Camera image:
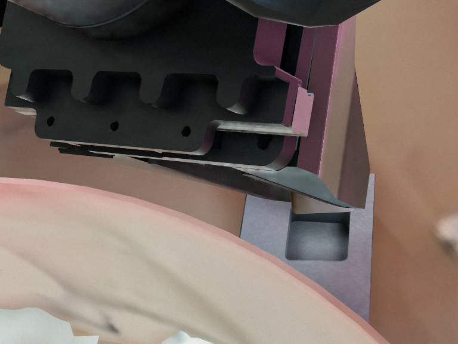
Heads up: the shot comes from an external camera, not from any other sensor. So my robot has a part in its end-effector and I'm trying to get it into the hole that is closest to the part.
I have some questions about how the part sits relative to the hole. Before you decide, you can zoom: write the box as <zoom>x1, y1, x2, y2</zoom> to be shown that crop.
<zoom>210, 160, 360, 310</zoom>
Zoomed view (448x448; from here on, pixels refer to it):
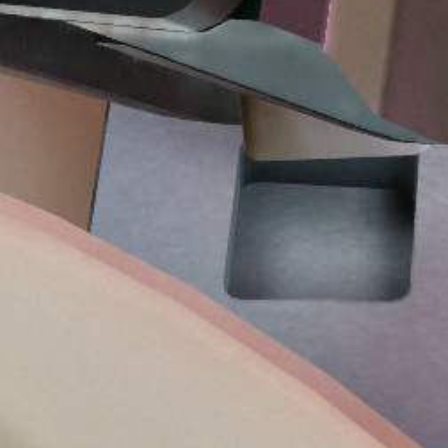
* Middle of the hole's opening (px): [322, 218]
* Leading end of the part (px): [343, 80]
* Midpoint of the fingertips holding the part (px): [345, 7]
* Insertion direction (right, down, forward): [0.05, 0.65, 0.76]
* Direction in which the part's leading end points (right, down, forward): [0.12, 0.66, 0.74]
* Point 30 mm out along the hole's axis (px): [330, 41]
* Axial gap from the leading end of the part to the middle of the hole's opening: 20 mm
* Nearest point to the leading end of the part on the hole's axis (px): [327, 106]
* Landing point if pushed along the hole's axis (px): [337, 193]
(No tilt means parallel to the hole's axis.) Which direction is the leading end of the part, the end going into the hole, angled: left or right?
right
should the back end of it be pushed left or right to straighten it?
right
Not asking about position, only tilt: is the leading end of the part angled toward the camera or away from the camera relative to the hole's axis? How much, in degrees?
Toward, 1°
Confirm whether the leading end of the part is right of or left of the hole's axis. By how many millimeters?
Right, 1 mm
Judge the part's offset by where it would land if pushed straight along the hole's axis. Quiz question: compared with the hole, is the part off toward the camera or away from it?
Away from it
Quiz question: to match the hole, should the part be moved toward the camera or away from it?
Toward it
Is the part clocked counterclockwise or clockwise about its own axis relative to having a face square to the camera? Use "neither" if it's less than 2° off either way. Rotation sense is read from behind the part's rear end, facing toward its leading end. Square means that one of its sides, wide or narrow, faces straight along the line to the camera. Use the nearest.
Clockwise
